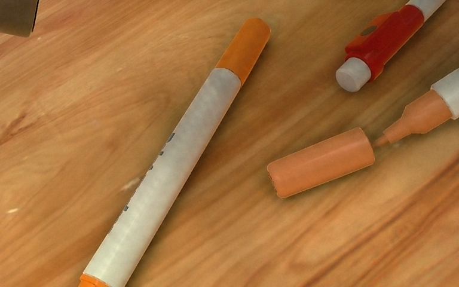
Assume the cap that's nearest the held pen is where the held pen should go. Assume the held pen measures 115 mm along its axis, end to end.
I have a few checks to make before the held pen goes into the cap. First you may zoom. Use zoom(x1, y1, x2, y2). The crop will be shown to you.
zoom(330, 70, 450, 190)
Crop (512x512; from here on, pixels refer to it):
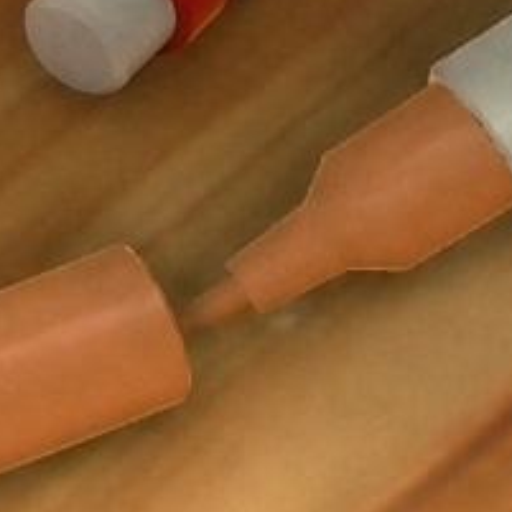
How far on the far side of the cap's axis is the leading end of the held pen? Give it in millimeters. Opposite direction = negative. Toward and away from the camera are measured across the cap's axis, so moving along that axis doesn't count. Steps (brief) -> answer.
Leading end at [182, 326], cap at [152, 321]
Gap along the axis ≈ 2.4 mm
Pushed straight in, it lands at [152, 338]
Its miss has a component of 6.8 px away from the camera
Scale that way ≈ 3.57 px/mm
Offset = 6.8 / 3.57 = 1.9 mm
So: 1.9
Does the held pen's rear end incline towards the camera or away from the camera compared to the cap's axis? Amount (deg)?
towards, 16°
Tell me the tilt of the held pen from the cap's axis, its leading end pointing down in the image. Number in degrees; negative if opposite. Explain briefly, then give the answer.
Leading end at [182, 326]
20 mm back along its center line: [426, 173]
If it were straight, that would be at [434, 227]
The difference has a component of 51.9 px up in the image
At about 13.83 px/mm, that's 51.9 / 13.83 = 3.8 mm
Its rear end leans asin(3.8 / 20) = 11° that way, so its leading end points down in the image
So: 11
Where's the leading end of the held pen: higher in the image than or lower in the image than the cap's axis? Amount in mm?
lower, 1.1 mm
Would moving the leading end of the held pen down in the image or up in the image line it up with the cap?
up
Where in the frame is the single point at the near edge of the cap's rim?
[171, 313]
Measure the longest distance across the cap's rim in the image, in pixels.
149 px
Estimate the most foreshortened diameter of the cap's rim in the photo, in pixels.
39 px
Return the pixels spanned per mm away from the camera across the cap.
3.6
